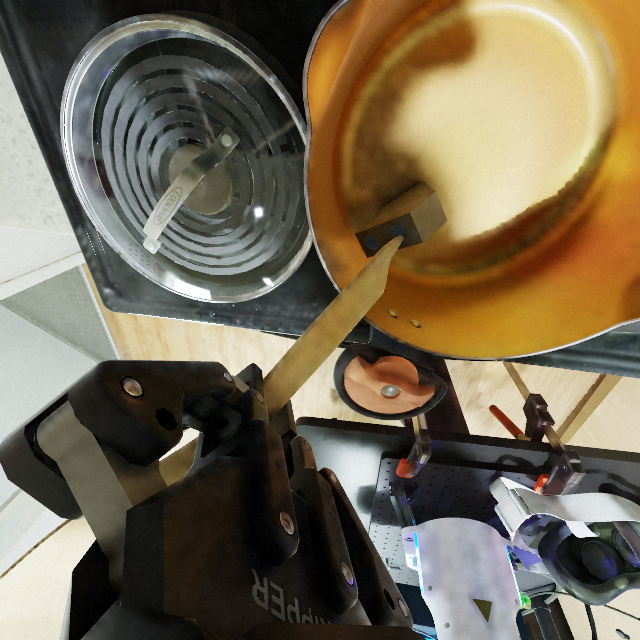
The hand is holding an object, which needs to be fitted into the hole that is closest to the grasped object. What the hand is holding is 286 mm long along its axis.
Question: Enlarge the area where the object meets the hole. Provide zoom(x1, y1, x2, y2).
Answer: zoom(350, 190, 450, 290)
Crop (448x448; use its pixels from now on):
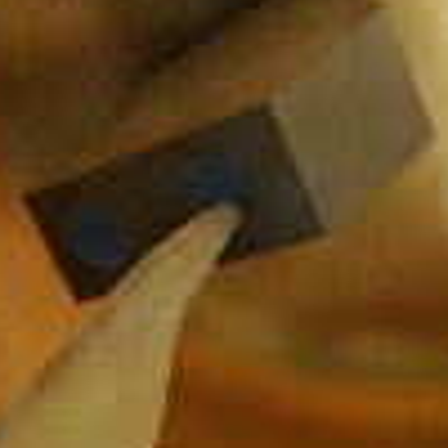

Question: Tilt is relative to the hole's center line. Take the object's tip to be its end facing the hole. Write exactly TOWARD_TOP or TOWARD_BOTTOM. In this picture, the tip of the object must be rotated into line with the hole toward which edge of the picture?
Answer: TOWARD_BOTTOM

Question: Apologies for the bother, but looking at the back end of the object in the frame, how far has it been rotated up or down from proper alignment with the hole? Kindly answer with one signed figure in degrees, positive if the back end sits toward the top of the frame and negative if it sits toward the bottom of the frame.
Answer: -6°

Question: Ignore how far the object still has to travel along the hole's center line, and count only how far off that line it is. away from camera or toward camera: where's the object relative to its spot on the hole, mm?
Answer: toward camera, 4.3 mm

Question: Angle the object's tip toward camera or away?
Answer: away

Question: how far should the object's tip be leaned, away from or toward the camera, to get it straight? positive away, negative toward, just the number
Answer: +3°
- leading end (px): [227, 211]
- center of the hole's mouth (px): [218, 197]
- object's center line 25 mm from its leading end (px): [142, 303]
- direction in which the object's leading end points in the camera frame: [0.63, -0.68, 0.38]
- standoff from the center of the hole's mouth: 5.1 mm
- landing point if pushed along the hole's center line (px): [245, 196]
